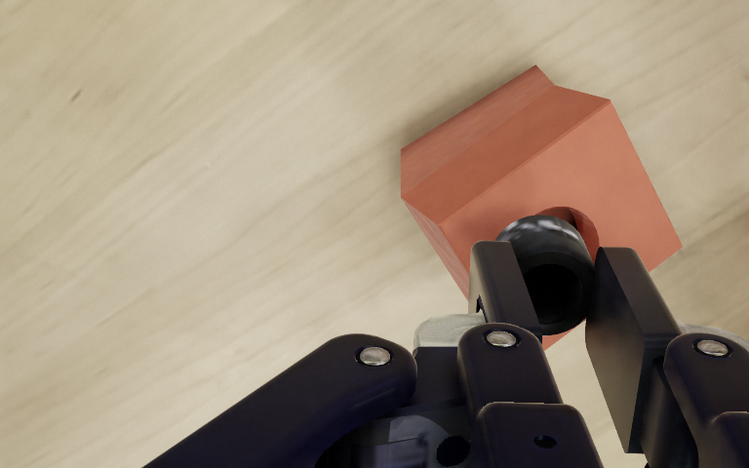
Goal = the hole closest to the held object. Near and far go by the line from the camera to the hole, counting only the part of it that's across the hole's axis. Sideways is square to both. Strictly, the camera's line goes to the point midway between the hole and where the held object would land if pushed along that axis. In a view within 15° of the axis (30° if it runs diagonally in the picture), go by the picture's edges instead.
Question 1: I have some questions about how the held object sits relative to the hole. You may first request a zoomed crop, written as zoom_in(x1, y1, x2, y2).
zoom_in(390, 80, 700, 390)
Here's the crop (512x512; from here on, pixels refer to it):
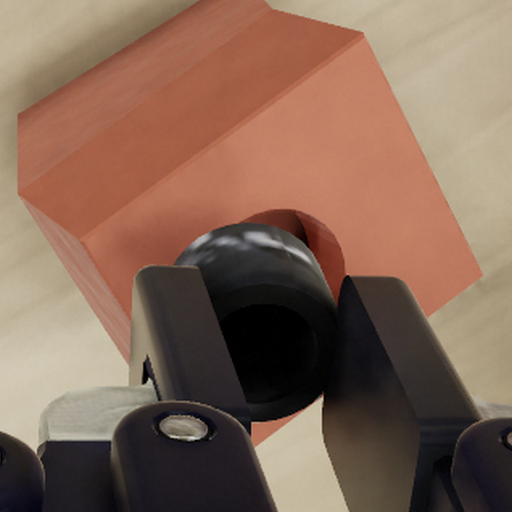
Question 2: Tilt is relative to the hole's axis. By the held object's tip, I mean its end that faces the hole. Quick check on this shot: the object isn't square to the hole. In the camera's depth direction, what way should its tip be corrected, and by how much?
Toward the camera, 13°
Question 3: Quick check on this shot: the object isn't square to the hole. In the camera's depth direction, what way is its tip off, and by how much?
Away from the camera, 13°
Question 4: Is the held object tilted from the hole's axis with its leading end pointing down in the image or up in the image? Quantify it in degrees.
Up, 16°
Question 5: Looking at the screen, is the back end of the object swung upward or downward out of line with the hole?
downward
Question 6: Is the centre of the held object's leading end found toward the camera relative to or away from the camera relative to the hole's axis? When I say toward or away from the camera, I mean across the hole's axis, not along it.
Toward
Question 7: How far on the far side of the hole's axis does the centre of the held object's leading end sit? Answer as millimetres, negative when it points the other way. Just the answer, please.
-12
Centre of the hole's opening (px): [270, 290]
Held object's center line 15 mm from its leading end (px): [258, 347]
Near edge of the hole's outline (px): [209, 250]
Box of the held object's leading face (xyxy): [164, 222, 323, 365]
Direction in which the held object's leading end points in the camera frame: [0.05, -0.39, 0.92]
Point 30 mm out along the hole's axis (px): [389, 365]
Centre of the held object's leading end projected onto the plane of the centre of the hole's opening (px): [198, 265]
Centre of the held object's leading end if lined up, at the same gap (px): [319, 320]
